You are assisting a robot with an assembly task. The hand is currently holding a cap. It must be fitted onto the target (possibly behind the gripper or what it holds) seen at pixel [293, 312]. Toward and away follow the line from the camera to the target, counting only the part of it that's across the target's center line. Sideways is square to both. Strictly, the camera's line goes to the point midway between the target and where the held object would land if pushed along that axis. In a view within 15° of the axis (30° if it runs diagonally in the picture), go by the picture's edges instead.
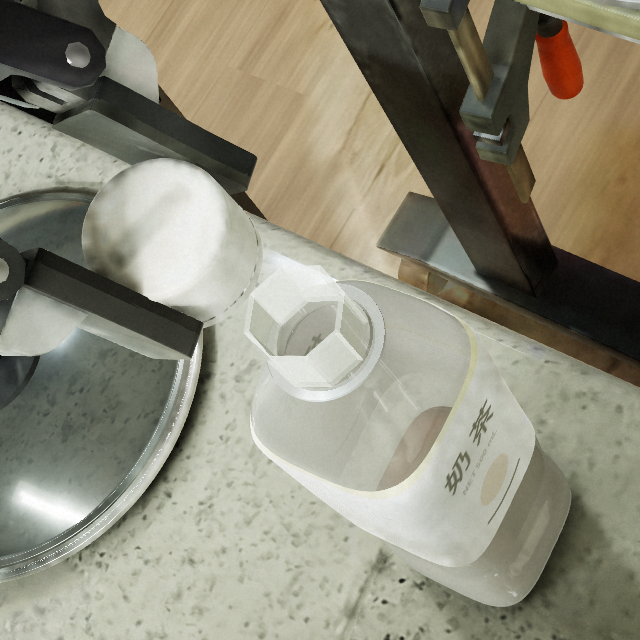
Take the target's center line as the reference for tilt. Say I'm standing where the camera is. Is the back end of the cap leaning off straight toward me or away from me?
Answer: Toward

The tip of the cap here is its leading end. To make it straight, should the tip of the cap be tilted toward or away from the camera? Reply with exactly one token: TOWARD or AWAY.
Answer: TOWARD

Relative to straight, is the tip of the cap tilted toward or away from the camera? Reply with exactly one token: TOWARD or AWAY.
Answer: AWAY

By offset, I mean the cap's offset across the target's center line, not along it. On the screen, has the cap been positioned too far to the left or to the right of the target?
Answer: It has been positioned too far to the left.

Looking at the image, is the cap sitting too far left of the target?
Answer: Yes

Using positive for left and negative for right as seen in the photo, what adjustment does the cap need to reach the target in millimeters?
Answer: -8.7 mm
